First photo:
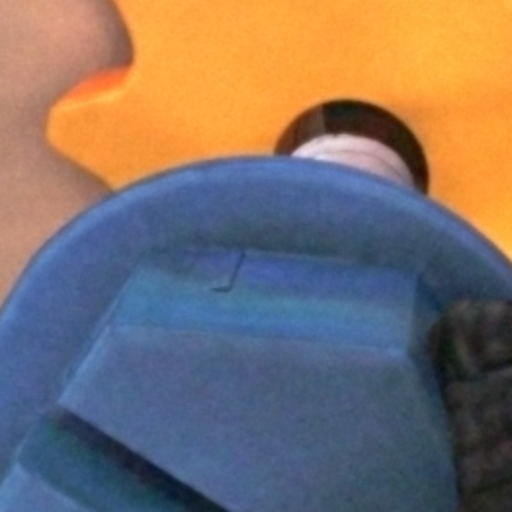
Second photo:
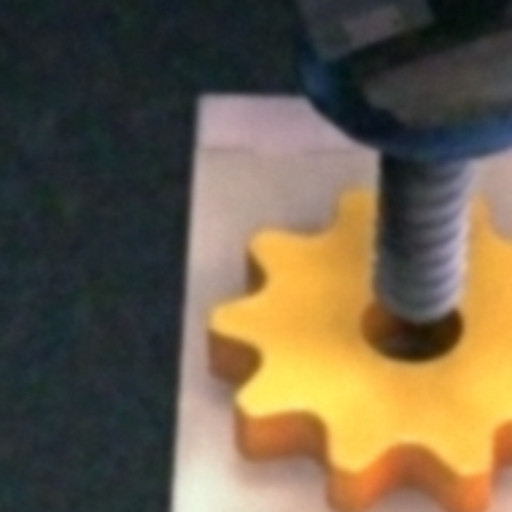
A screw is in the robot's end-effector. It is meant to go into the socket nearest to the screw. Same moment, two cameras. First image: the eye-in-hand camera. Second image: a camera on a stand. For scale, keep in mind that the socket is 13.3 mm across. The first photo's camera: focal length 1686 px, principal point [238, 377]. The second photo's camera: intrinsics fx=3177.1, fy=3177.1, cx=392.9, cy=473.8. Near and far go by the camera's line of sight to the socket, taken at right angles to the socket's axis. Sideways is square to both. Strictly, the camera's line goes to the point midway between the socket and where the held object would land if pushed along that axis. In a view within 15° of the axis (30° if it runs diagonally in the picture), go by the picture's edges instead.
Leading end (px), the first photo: [337, 201]
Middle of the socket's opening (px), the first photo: [349, 178]
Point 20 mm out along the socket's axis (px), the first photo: [296, 264]
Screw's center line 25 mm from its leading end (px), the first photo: [305, 313]
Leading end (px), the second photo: [414, 292]
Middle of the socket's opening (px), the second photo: [411, 324]
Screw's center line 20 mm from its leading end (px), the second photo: [422, 193]
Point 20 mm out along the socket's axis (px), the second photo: [417, 214]
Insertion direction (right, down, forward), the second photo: [-0.03, 0.66, 0.75]
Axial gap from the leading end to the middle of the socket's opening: 6.3 mm
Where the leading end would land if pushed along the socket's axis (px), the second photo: [412, 326]
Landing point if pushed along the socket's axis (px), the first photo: [352, 176]
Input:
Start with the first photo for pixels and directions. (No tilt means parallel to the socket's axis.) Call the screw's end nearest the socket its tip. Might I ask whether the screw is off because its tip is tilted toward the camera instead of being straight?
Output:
No
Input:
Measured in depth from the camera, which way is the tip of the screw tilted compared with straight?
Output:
Away from the camera
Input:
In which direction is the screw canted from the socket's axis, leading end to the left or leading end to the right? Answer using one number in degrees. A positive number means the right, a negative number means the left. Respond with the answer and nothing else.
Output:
-5
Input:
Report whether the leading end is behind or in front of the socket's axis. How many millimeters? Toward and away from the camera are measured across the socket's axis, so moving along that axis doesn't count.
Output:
0.3 mm in front
